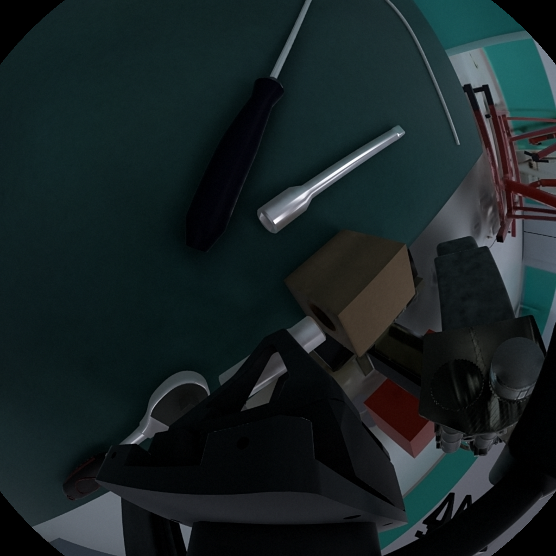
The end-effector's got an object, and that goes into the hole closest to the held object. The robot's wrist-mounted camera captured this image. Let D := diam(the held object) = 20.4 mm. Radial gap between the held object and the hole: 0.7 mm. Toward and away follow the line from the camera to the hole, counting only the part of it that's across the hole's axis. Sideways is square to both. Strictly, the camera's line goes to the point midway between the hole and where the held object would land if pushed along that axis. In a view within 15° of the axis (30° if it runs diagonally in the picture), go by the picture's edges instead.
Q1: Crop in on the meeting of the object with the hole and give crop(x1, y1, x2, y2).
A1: crop(250, 270, 360, 380)
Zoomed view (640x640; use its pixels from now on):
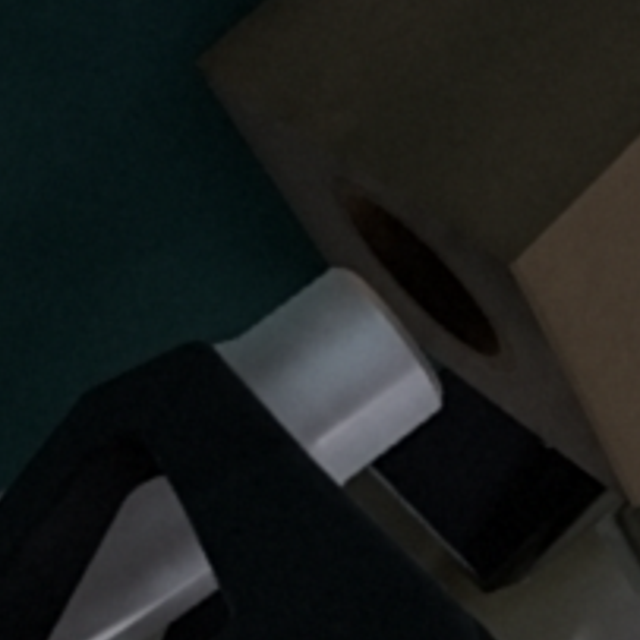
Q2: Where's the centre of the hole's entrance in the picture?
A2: (421, 276)
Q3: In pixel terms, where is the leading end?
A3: (393, 332)
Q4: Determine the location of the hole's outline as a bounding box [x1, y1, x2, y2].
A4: [345, 193, 500, 357]
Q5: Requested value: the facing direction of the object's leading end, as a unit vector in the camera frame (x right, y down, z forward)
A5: [0.81, -0.57, 0.13]
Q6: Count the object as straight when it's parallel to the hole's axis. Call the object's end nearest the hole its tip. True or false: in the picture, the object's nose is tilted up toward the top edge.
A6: False
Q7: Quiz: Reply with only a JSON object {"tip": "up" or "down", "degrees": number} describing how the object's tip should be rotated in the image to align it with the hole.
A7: {"tip": "up", "degrees": 6}
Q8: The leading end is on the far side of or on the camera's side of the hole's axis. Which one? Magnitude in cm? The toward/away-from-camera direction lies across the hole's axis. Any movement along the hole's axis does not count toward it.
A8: Far side, 0.7 cm
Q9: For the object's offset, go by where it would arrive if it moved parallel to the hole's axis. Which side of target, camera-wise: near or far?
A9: Far.
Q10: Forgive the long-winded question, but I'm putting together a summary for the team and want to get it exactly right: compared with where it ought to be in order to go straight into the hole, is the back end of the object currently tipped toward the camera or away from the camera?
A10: Away
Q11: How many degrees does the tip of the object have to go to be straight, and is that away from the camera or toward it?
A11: 2°, away from the camera
